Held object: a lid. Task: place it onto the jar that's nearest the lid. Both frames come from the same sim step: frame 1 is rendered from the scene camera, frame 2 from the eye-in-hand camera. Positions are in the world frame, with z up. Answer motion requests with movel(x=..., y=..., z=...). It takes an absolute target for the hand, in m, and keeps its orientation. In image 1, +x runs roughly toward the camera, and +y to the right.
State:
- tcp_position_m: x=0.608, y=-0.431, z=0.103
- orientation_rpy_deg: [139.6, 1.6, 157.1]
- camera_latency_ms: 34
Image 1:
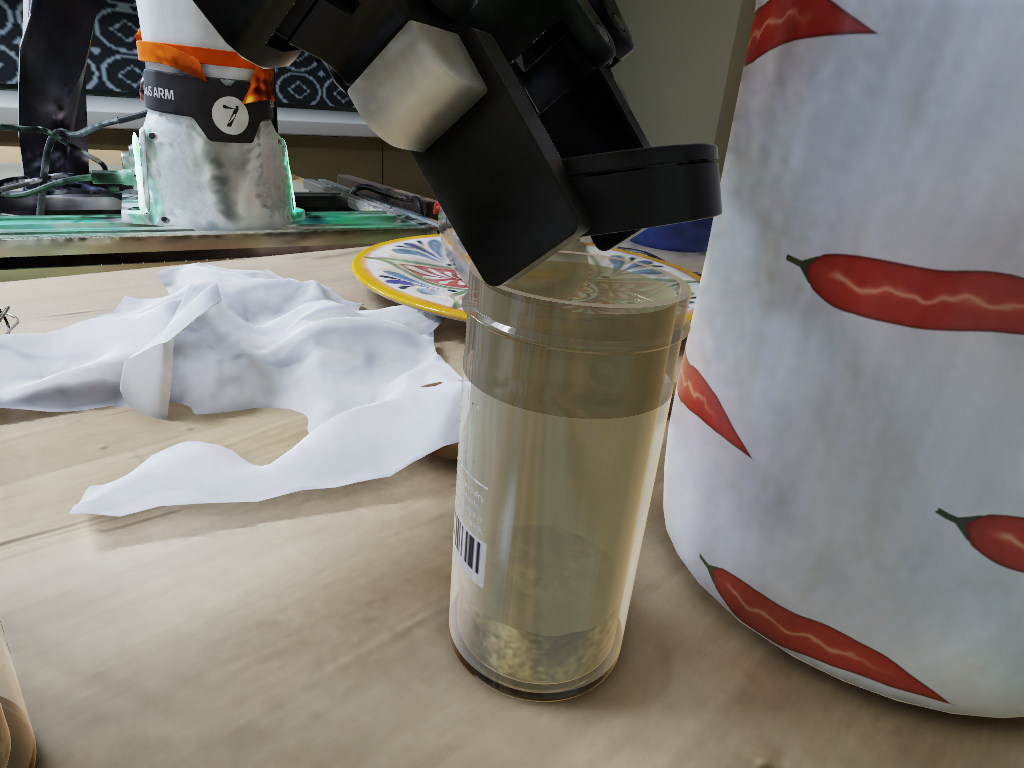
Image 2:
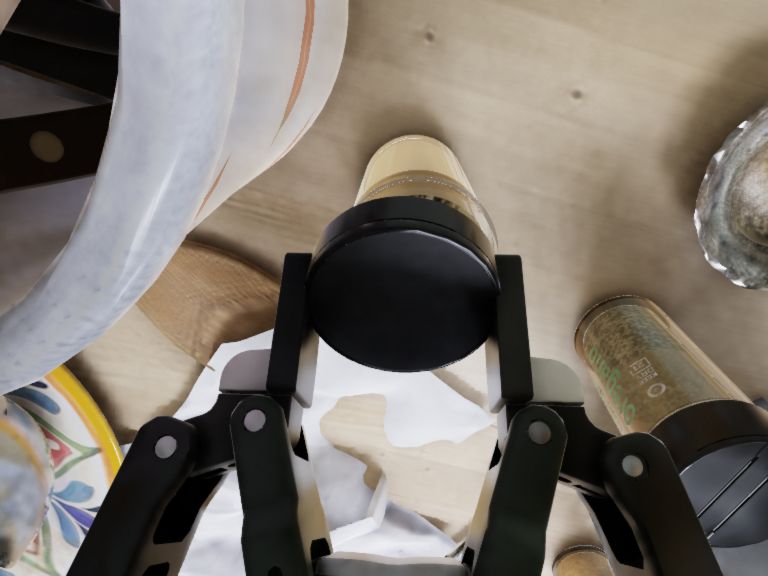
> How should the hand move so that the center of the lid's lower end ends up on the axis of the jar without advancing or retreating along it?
movel(x=0.612, y=-0.433, z=0.103)
